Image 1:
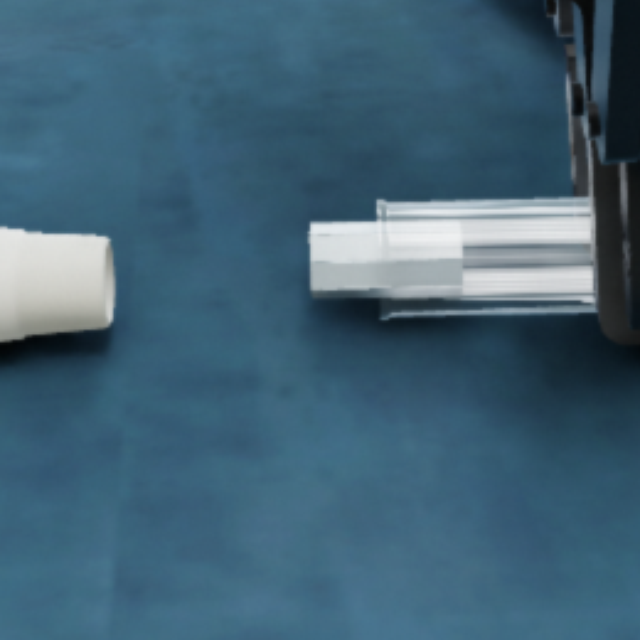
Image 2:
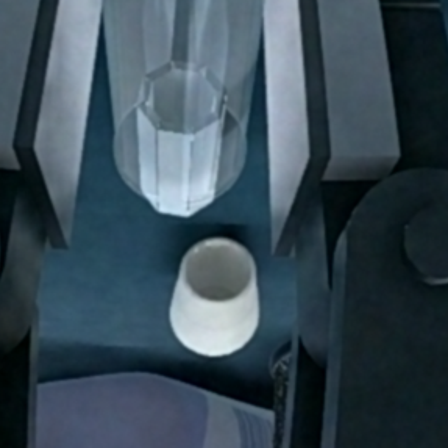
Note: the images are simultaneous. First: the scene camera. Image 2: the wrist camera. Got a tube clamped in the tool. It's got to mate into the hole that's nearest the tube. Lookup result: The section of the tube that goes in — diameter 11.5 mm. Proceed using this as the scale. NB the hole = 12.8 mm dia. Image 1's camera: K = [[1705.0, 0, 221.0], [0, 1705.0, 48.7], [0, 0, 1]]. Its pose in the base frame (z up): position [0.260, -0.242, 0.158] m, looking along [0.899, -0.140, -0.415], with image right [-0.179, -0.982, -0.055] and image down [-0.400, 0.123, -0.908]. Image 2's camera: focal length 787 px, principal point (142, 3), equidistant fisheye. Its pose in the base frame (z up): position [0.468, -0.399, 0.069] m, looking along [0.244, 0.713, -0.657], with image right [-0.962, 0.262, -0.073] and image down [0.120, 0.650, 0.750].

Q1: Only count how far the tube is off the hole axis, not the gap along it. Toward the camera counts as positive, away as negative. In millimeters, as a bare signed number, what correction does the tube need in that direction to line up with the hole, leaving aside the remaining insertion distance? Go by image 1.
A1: 7.0

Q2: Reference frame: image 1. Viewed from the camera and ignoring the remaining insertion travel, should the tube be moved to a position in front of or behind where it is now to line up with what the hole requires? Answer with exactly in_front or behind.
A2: in_front

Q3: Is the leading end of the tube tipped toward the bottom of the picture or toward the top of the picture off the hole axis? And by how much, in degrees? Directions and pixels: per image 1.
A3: up, 0.2 degrees

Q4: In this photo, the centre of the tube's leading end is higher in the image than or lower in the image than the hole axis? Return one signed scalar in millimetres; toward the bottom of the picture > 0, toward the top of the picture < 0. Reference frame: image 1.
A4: -2.6

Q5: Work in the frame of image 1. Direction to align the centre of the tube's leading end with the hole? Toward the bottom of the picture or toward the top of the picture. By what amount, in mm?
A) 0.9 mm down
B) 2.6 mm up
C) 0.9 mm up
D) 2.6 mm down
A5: D

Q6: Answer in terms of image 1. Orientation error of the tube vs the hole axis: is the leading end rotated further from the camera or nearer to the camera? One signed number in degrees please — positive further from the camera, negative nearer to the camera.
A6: +1.6

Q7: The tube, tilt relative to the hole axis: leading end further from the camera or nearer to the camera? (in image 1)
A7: further
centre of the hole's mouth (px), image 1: (109, 281)
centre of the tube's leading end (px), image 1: (311, 261)
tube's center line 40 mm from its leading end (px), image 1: (556, 255)
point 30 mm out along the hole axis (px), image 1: (295, 277)
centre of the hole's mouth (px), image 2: (218, 270)
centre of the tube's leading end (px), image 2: (179, 182)
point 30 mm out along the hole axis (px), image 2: (224, 199)
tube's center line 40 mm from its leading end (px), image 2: (183, 21)
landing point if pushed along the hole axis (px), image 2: (181, 261)
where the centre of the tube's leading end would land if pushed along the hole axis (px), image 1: (114, 265)

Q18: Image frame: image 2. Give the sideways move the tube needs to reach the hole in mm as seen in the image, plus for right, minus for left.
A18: +7.2 mm

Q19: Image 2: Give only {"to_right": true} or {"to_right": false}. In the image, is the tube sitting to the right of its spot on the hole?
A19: {"to_right": false}
